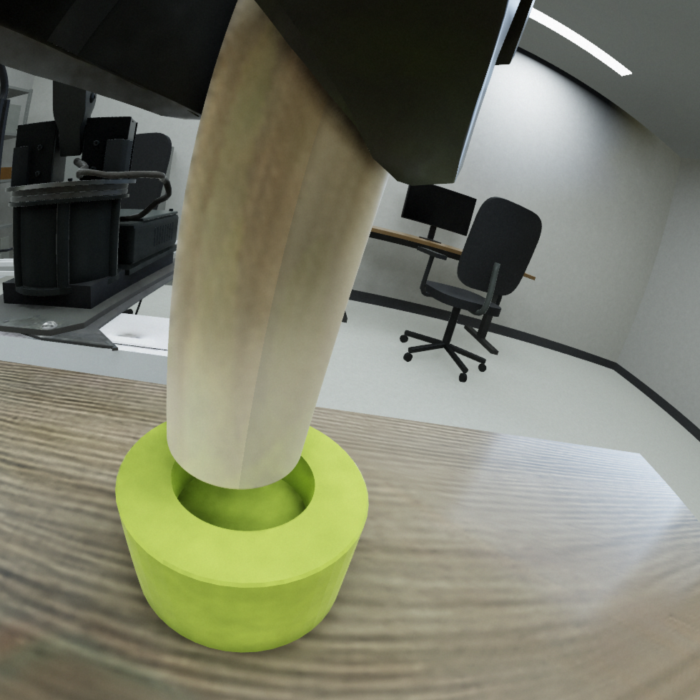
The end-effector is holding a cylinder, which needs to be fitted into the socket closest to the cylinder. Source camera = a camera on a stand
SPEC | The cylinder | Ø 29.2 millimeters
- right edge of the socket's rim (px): (314, 479)
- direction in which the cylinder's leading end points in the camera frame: [-0.28, 0.78, 0.56]
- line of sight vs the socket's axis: 48 degrees
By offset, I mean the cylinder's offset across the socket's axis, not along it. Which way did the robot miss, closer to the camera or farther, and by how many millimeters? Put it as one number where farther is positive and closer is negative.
+3.9 mm
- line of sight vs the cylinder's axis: 48 degrees
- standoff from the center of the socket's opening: 6.8 mm
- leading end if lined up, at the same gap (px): (245, 450)
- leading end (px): (234, 438)
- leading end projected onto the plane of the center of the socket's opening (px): (233, 462)
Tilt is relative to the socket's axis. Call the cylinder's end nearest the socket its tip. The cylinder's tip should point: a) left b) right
b
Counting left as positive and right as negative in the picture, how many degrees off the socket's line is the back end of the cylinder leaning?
-3°
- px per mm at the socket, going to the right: 4.6
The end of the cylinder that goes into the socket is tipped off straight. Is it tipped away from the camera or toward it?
away
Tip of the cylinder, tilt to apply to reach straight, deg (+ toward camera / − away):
6°
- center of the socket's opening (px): (243, 475)
